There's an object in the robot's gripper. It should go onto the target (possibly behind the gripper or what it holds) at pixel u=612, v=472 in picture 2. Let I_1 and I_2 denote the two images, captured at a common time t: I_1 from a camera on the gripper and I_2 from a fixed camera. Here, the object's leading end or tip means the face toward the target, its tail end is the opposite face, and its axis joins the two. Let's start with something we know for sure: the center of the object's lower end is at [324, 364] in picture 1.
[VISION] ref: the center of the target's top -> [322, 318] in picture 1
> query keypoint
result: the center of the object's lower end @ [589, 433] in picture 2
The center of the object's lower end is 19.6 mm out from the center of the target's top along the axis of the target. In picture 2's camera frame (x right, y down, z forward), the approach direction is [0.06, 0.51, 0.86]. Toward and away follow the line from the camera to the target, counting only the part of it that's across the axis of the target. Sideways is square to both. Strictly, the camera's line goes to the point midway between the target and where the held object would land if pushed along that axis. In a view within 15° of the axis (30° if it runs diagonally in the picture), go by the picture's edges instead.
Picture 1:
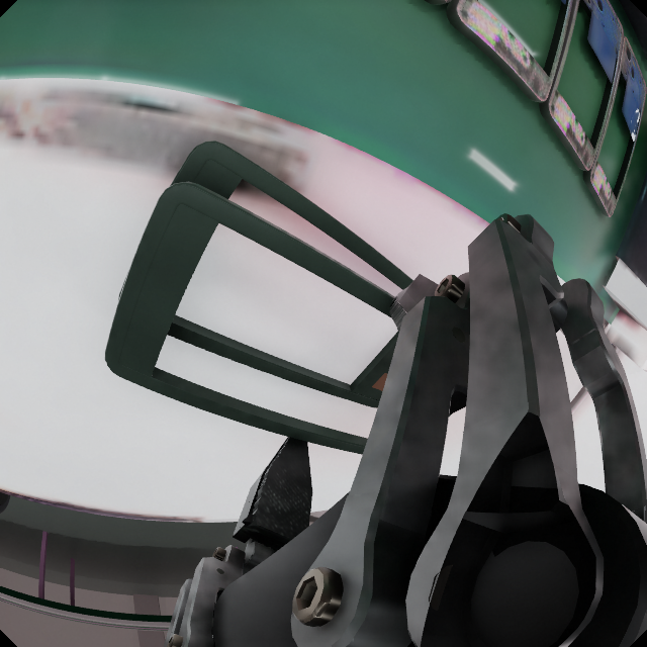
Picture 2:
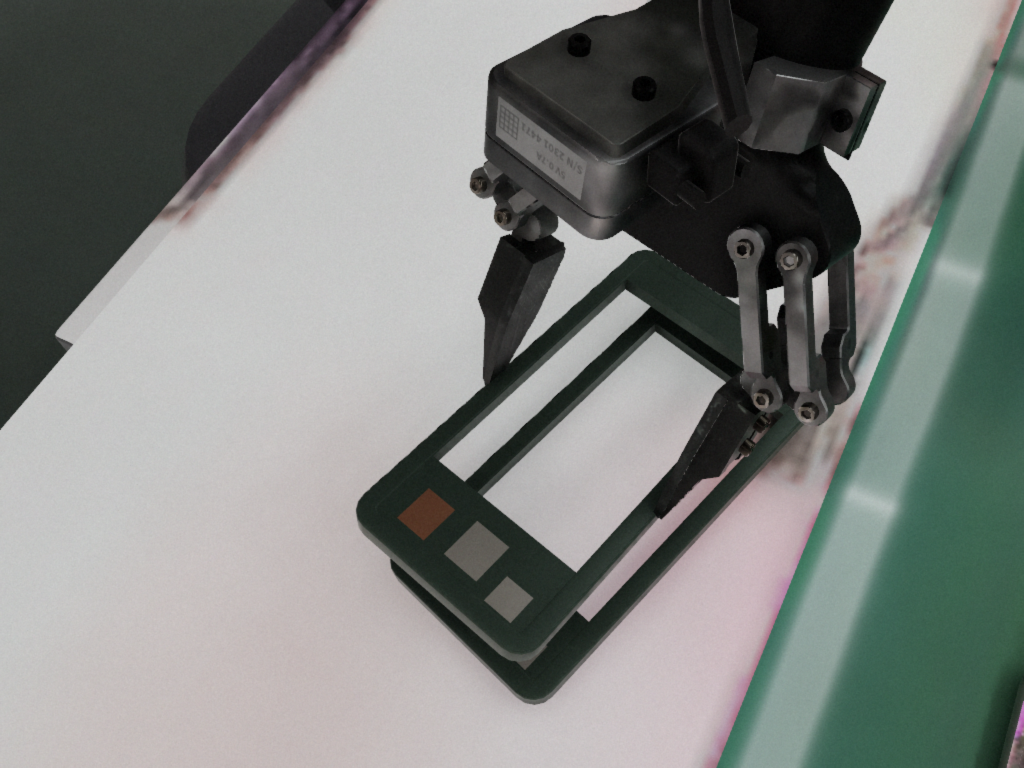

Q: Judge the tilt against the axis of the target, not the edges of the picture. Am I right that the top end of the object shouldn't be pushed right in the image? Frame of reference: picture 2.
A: Yes
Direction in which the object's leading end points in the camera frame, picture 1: [-0.23, -0.45, 0.86]
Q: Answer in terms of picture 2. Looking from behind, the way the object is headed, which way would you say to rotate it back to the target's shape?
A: Clockwise.
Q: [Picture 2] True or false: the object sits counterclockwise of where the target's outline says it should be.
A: True.
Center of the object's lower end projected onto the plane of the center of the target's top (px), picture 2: [589, 457]
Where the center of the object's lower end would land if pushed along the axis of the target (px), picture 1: [311, 336]
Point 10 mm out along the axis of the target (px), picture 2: [613, 460]
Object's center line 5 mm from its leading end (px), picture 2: [591, 425]
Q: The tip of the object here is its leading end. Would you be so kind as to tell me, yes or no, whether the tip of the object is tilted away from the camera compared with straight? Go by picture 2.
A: No
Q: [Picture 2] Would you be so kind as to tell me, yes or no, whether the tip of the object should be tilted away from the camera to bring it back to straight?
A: Yes
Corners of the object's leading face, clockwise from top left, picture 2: [346, 519], [640, 253], [800, 358], [521, 673]
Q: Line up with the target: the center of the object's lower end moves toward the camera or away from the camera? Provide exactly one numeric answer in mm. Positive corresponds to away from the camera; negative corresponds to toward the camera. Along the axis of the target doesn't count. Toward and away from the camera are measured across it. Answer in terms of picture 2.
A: -5.7
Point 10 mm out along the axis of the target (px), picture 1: [330, 331]
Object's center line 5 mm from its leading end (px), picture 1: [327, 371]
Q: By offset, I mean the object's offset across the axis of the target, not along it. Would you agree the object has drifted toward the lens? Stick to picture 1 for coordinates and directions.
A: No
